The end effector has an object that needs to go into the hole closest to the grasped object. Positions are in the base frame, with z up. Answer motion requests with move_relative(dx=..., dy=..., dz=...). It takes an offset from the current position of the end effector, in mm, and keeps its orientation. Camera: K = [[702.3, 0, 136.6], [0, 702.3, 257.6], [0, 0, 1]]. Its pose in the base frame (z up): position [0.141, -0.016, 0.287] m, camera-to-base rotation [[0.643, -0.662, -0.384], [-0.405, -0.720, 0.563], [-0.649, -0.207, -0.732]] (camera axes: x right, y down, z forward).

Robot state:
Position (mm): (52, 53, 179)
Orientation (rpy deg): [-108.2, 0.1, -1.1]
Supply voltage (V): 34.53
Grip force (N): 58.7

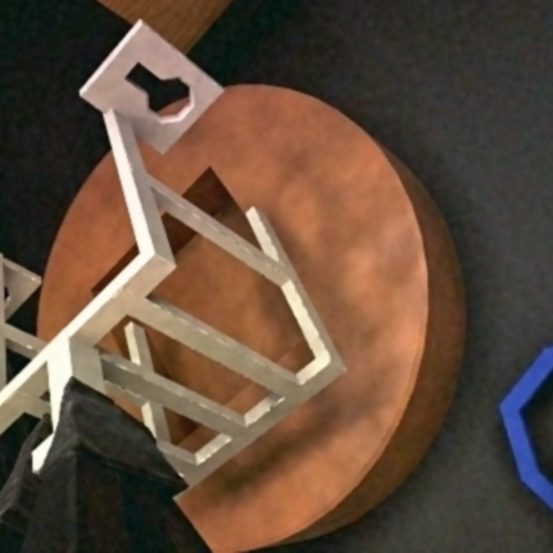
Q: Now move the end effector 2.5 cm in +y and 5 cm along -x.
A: move_relative(dx=-50, dy=25, dz=0)
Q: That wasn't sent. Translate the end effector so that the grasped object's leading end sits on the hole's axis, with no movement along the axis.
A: move_relative(dx=-8, dy=29, dz=0)
